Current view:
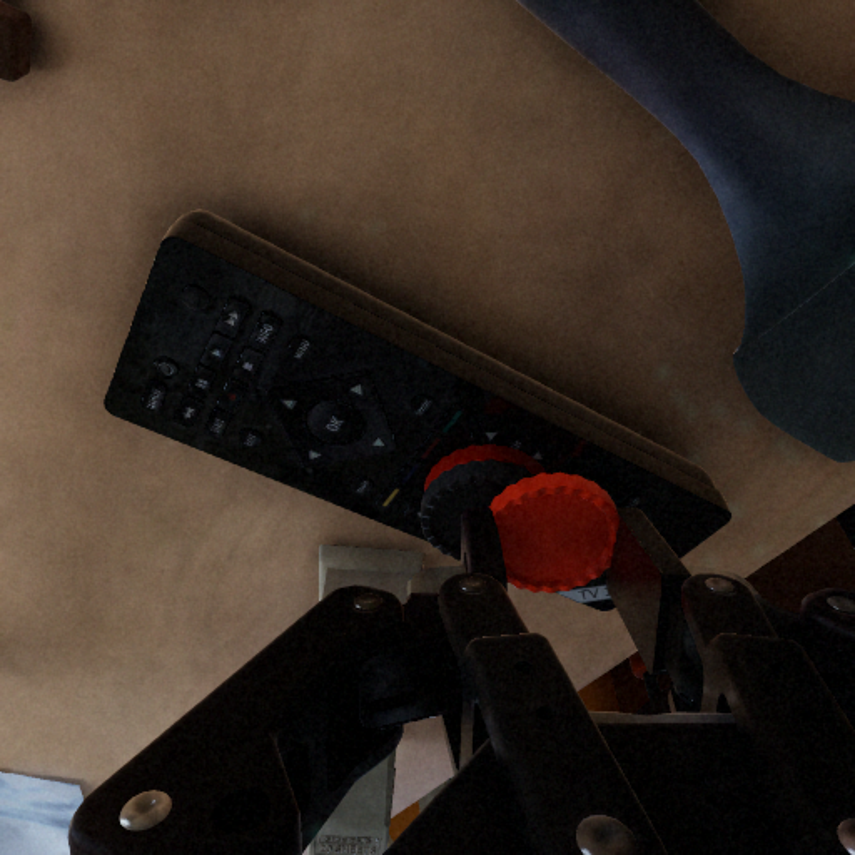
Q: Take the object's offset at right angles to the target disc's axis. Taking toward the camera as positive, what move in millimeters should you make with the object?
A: -1.0 mm
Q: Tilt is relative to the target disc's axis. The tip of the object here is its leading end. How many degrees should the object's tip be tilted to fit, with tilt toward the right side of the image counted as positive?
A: 2°
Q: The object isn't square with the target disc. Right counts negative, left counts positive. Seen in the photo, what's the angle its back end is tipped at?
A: -2°
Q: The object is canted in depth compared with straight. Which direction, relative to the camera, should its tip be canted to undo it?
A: Toward the camera
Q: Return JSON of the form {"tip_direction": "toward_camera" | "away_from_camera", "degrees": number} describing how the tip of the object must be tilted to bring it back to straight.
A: {"tip_direction": "toward_camera", "degrees": 8}
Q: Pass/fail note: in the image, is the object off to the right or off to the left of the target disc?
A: Off to the right
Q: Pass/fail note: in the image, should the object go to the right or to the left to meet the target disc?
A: To the left
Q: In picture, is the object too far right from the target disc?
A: Yes
